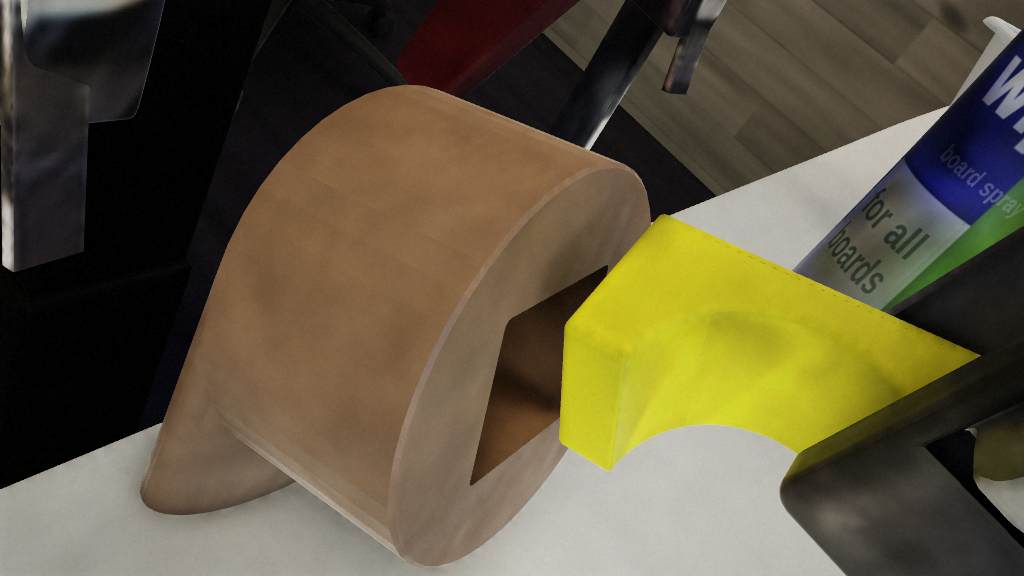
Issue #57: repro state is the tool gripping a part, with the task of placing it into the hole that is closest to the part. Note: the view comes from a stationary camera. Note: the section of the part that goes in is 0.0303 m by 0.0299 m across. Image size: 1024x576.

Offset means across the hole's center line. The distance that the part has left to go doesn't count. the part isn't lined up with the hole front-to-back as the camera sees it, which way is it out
forward, toward the camera
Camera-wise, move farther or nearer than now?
Farther
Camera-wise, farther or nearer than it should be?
Nearer
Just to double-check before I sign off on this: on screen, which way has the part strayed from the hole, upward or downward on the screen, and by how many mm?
Upward, 12 mm
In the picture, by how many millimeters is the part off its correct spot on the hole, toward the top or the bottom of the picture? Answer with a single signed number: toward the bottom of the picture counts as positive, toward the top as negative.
-12 mm
